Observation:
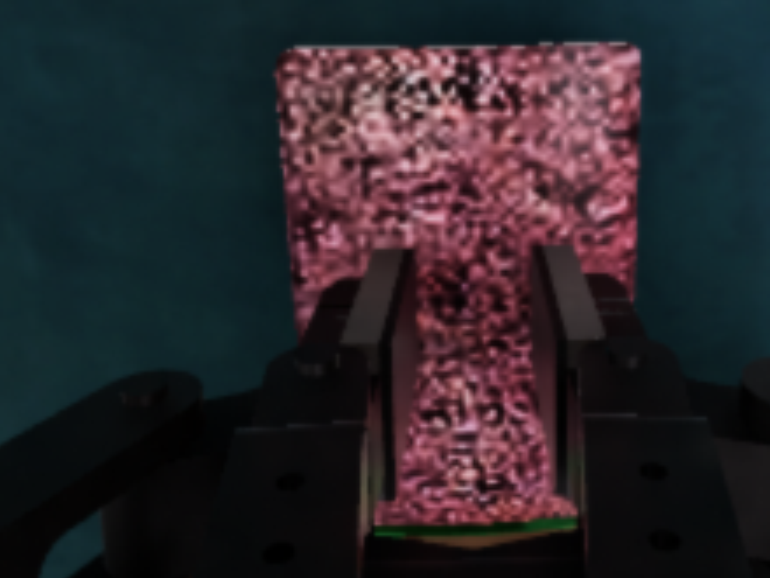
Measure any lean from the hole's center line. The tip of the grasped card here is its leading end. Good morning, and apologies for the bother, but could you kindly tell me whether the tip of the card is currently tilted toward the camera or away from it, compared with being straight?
Toward
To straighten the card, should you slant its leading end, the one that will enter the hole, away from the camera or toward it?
away
